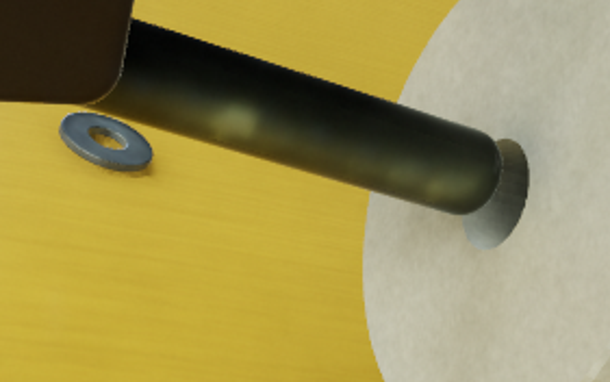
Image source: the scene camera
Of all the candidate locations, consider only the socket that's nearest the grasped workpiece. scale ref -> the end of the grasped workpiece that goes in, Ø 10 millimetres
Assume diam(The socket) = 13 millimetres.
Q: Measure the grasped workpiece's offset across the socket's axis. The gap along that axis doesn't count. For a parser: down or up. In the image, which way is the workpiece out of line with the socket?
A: up

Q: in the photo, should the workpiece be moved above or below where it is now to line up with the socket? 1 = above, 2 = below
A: 2

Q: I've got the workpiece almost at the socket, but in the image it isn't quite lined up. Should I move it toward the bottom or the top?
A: bottom

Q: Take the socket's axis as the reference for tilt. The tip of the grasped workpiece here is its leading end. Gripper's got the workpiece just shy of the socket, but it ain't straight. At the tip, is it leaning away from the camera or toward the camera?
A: Away

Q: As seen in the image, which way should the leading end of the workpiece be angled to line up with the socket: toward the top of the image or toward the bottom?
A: top

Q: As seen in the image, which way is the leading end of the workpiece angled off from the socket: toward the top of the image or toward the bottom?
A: bottom

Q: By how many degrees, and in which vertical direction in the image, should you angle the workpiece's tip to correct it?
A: 3° up

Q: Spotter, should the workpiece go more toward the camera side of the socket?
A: No
